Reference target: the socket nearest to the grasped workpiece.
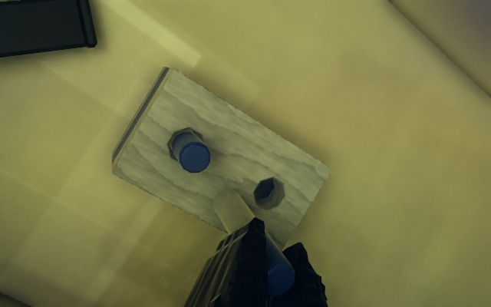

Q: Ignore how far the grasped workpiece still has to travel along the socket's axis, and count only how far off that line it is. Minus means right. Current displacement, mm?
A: 15.3 mm
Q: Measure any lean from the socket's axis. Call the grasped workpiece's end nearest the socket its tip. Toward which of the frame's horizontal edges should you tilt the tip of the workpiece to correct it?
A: Toward the bottom edge
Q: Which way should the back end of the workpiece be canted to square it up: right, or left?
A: It should be canted left.
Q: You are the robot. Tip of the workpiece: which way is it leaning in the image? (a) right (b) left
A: b
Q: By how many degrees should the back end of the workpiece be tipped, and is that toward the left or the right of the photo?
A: 2°, toward the left.
